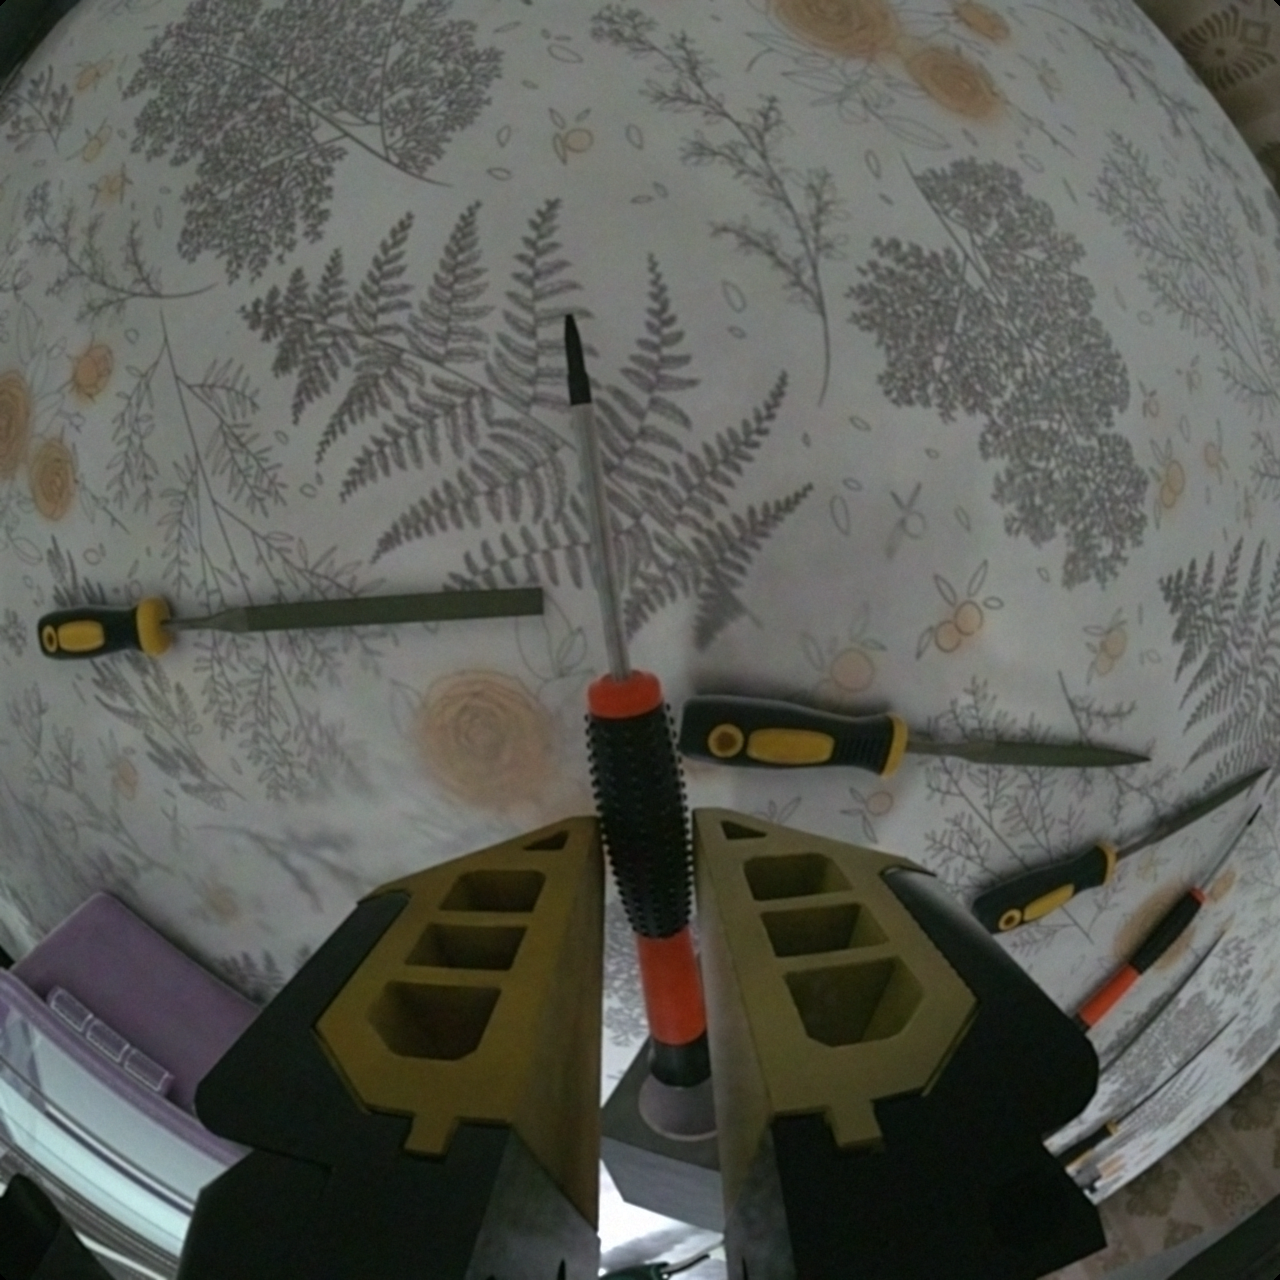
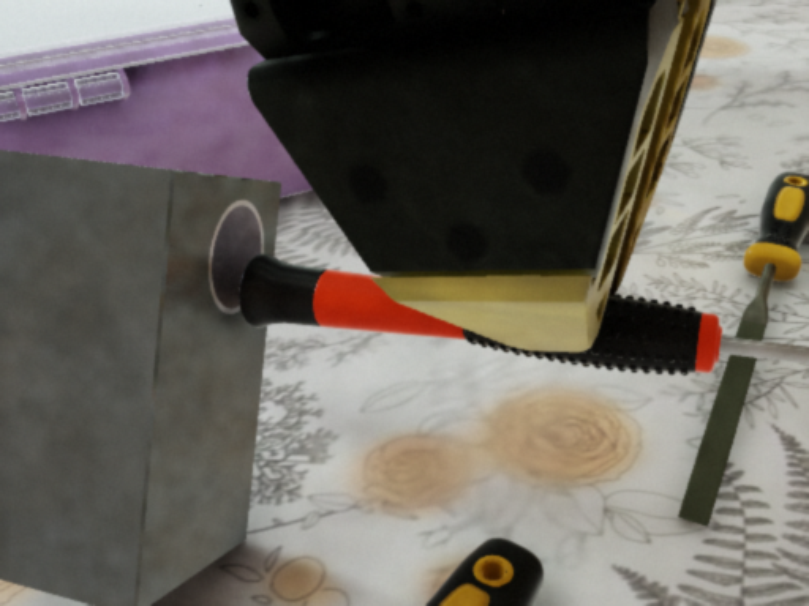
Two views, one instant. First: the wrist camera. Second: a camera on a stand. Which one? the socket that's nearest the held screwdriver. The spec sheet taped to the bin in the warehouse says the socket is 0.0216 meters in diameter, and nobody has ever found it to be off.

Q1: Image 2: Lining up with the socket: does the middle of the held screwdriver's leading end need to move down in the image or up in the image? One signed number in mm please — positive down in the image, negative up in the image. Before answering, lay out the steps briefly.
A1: Leading end at [254, 289], socket at [237, 257]
Gap along the axis ≈ 2.1 mm
Pushed straight in, it lands at [245, 288]
Its miss has a component of 29.6 px down in the image
Scale that way ≈ 4.73 px/mm
Offset = 29.6 / 4.73 = 6.3 mm
Answer: -6.3

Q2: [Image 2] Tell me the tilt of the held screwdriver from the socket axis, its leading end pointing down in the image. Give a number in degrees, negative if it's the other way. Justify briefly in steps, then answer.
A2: Leading end at [254, 289]
50 mm back along its center line: [479, 316]
If it were straight, that would be at [481, 324]
The difference has a component of 8.2 px up in the image
At about 5.08 px/mm, that's 8.2 / 5.08 = 1.6 mm
Its tail end leans asin(1.6 / 50) = 2° that way, so its leading end points down in the image
Answer: 2

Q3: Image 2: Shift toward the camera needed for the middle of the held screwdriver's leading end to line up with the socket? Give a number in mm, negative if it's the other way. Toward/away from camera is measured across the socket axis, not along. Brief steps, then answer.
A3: Image 2: leading end at [254, 289], socket at [237, 257]
Image 1: leading end at [684, 1063], socket at [693, 1095]
Let g be the gap along the axis, d the offset away from image 2's camera, and s the offset downward in image 2
s ≈ 6.3 mm
In image 2 it looks 4.4 mm out along the axis: 0.89 g + 0.46 d - 0.01 s = 4.4
In image 1 it looks -0.4 mm across the axis (right is positive): -0.77 d + 0.64 s = -0.4
Solving: g = 2.0 mm, d = 5.8 mm
Answer: 5.8

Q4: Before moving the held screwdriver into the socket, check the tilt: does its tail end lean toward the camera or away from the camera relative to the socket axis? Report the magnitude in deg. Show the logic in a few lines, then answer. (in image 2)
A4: If it were straight, the held screwdriver would be seen about 64° from end-on
It's seen about 60° from end-on
Its tail end leans 64 - 60 = 4° toward the camera, so its leading end points away from the camera
Answer: Toward, 4°
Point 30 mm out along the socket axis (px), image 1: [674, 1014]
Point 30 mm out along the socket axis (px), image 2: [373, 276]
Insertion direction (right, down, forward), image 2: [-0.95, -0.14, 0.29]
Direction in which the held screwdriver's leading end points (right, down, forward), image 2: [-0.93, -0.11, 0.35]
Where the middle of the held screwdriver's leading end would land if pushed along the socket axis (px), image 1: [685, 1068]
